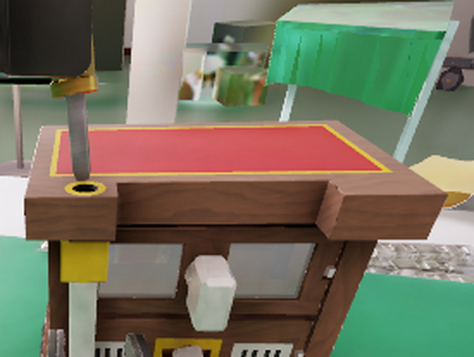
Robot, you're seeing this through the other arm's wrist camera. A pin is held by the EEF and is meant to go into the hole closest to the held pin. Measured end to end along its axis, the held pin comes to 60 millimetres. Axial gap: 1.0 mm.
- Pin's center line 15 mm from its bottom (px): [77, 128]
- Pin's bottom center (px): [82, 180]
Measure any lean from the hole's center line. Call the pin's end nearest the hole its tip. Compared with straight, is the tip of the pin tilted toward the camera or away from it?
The tip is tilted 12° toward the camera.
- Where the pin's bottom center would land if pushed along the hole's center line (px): [82, 183]
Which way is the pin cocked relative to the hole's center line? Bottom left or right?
Right
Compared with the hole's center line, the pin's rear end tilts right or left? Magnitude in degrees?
7° left
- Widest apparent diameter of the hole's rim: 23 px
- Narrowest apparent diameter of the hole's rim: 8 px
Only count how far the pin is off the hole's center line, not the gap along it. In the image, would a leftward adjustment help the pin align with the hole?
No
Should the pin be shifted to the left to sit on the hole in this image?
No
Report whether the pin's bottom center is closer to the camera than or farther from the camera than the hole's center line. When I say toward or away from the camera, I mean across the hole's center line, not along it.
Farther
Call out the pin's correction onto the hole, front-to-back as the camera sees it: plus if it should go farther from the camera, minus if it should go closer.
-4.3 mm
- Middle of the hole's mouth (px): [85, 188]
